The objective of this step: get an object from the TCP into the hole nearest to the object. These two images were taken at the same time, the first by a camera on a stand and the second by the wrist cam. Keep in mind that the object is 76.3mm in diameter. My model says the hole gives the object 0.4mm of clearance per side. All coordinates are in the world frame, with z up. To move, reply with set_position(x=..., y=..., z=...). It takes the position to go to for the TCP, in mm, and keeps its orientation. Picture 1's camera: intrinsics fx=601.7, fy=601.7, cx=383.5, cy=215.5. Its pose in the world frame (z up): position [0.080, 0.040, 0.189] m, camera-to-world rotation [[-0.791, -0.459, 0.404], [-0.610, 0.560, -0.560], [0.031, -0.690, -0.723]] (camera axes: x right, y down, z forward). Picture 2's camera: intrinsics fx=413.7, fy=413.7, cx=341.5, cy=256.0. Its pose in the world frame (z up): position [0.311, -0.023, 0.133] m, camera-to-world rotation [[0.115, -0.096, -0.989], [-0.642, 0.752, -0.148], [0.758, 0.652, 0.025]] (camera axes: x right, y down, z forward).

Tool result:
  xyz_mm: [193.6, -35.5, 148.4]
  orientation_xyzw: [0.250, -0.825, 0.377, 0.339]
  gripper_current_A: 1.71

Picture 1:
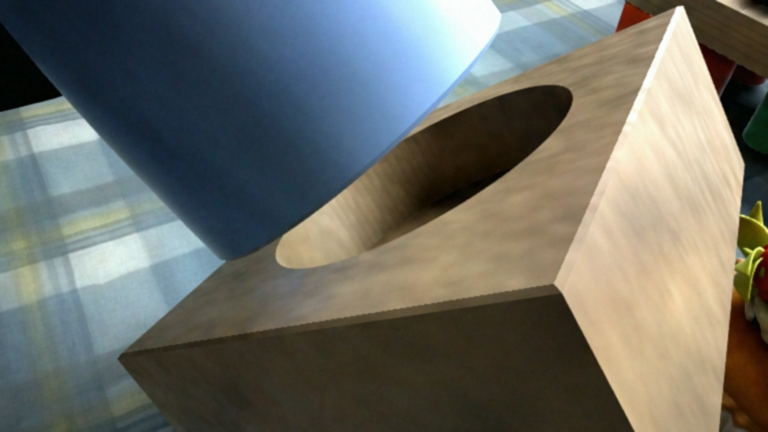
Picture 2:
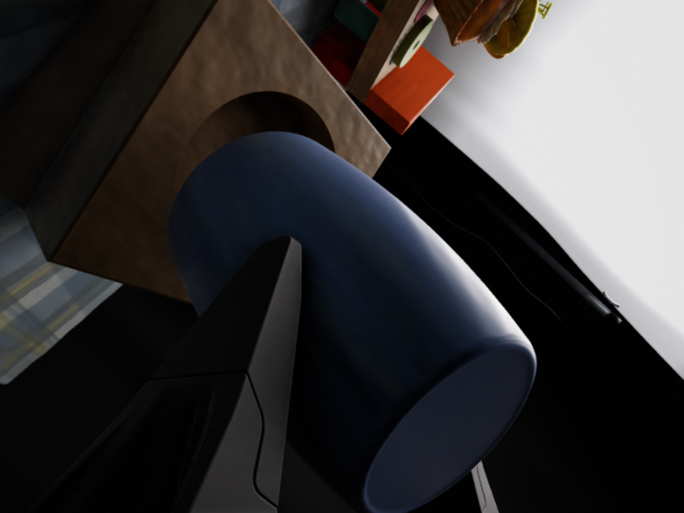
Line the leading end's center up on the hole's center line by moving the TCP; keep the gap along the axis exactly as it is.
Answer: set_position(x=195.7, y=-47.9, z=146.6)

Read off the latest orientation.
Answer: [0.250, -0.825, 0.377, 0.339]

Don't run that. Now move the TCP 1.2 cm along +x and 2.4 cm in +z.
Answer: set_position(x=205.6, y=-35.5, z=172.4)
